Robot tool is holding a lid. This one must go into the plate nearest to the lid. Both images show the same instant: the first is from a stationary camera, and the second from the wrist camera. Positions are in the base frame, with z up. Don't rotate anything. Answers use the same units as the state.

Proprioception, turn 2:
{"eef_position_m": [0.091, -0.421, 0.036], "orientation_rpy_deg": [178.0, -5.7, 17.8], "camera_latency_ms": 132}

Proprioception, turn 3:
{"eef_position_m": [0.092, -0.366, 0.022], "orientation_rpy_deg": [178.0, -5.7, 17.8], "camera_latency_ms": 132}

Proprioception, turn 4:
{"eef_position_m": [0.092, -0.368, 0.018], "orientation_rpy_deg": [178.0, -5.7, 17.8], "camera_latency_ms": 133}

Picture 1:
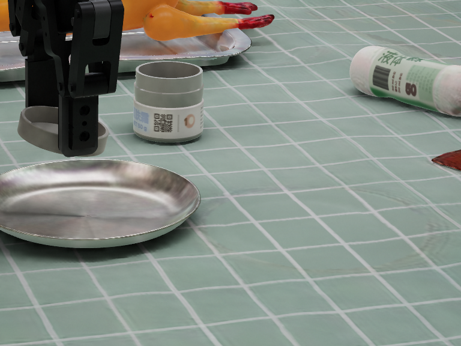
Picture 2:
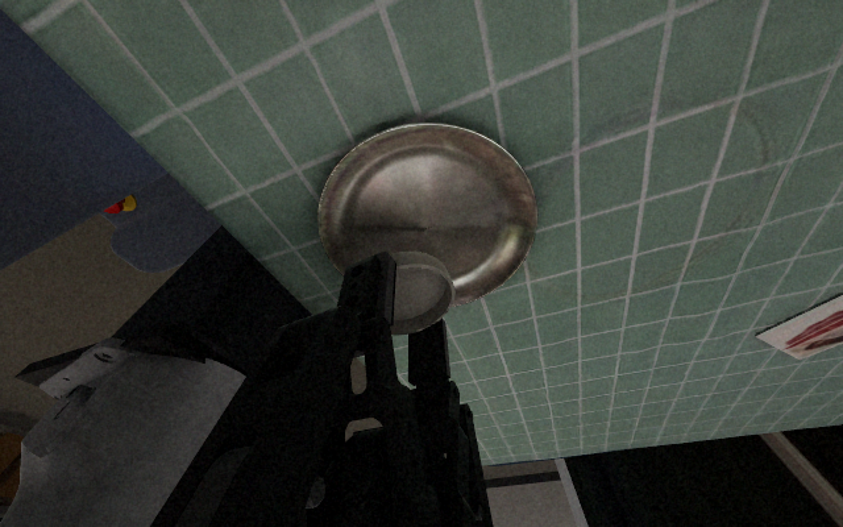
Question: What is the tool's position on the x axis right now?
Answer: 0.092
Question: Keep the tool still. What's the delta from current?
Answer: [0.000, 0.000, 0.000]
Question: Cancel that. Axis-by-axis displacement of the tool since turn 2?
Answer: [0.001, 0.053, -0.018]
